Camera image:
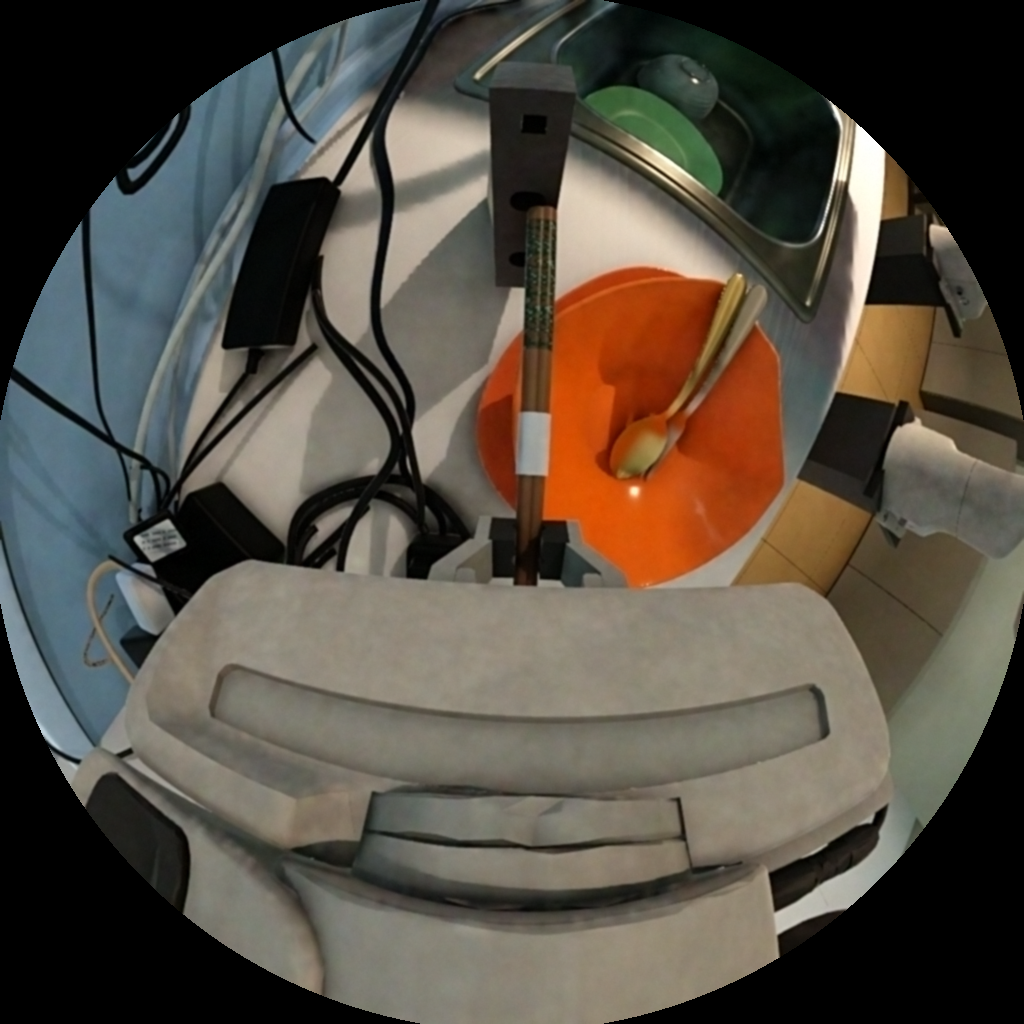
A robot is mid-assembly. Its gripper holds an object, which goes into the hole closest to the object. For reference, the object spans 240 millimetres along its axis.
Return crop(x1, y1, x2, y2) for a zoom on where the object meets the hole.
crop(480, 150, 620, 290)
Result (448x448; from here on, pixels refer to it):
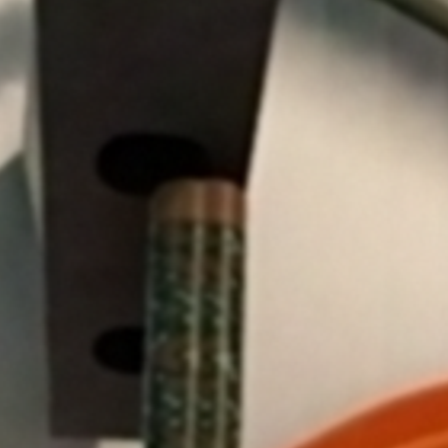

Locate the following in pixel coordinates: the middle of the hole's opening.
(154, 166)

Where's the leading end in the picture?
(200, 197)

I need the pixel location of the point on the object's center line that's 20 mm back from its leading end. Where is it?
(197, 298)

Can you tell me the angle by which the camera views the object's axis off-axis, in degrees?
47.8°

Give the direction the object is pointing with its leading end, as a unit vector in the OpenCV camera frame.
[0.05, -0.99, -0.10]

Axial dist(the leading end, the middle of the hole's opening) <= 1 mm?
no

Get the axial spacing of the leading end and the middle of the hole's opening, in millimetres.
5.4 mm

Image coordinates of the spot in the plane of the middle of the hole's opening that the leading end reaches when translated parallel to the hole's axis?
(200, 176)

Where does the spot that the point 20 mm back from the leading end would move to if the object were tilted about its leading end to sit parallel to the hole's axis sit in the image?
(198, 285)

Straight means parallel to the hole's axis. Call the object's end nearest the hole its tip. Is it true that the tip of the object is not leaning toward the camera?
No

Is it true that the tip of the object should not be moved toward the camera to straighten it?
Yes
